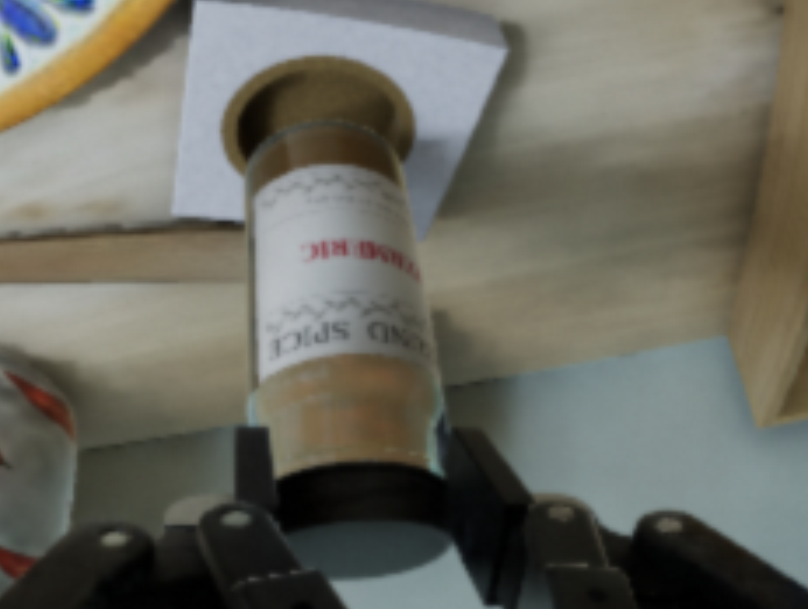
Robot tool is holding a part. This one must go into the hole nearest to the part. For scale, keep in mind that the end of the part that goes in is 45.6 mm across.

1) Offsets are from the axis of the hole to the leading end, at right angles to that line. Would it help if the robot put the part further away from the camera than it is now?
No
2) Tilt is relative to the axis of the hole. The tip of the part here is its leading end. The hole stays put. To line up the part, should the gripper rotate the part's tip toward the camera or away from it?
Rotate the tip 2° away from the camera.
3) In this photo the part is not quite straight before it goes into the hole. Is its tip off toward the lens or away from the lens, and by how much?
Toward the lens, 2°
